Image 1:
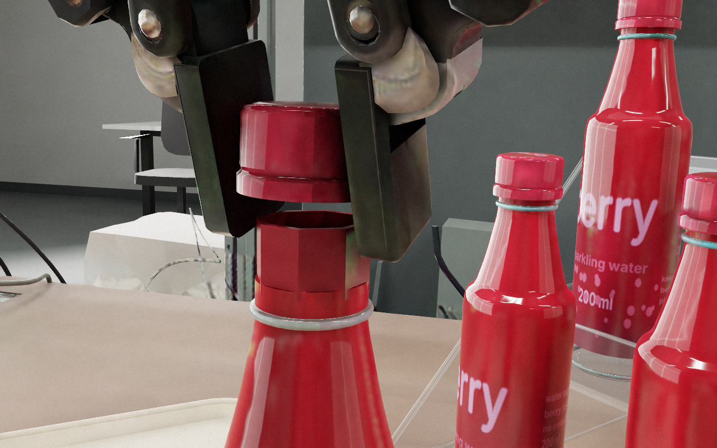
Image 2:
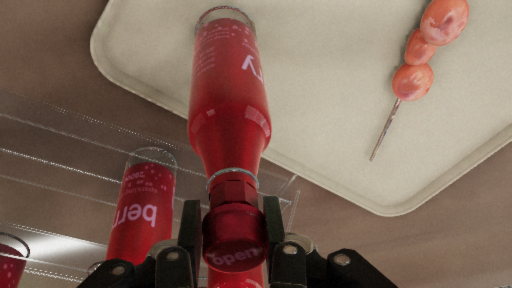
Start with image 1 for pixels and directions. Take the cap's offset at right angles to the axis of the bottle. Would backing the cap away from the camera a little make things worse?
No
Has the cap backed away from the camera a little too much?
No
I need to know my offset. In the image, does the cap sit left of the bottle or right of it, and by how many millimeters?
Left of it, 0.9 mm
